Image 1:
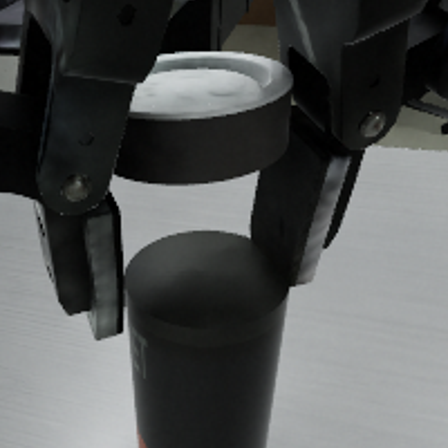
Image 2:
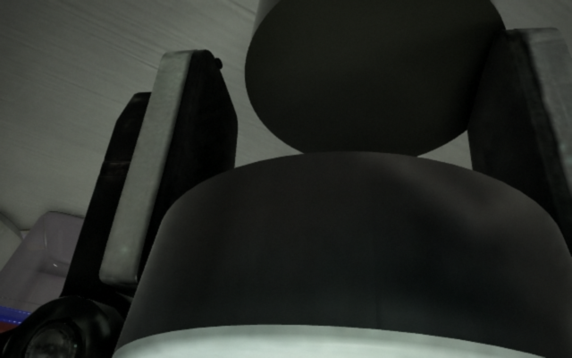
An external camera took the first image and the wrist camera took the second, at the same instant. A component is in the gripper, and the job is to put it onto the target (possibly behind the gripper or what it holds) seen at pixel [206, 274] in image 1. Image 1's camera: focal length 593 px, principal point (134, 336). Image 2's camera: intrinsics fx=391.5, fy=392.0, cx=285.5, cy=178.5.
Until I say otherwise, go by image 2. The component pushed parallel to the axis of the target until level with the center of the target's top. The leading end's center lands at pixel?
(345, 75)

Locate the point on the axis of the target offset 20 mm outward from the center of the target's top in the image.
(374, 193)

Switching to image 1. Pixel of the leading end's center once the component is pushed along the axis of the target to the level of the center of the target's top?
(187, 271)

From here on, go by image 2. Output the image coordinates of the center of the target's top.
(368, 89)

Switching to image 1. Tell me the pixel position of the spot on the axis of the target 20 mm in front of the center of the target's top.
(208, 202)

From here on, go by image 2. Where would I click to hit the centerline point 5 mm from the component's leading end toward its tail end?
(345, 325)

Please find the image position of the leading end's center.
(345, 278)

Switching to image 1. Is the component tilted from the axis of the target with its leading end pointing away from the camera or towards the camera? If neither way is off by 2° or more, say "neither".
Towards

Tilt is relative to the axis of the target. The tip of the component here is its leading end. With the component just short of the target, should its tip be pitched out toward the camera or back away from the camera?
Back away from the camera

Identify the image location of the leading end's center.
(188, 143)

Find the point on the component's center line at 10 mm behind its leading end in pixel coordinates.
(187, 94)

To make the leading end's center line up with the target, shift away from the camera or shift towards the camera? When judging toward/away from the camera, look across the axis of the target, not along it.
Towards

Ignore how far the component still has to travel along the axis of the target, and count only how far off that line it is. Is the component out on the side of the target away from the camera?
Yes

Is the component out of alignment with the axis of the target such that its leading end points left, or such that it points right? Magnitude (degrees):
2° right

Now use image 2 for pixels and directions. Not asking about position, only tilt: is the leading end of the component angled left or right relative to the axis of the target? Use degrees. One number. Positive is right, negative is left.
0

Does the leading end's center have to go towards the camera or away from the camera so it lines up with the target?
Away

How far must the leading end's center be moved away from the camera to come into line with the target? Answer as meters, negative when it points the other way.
0.0031
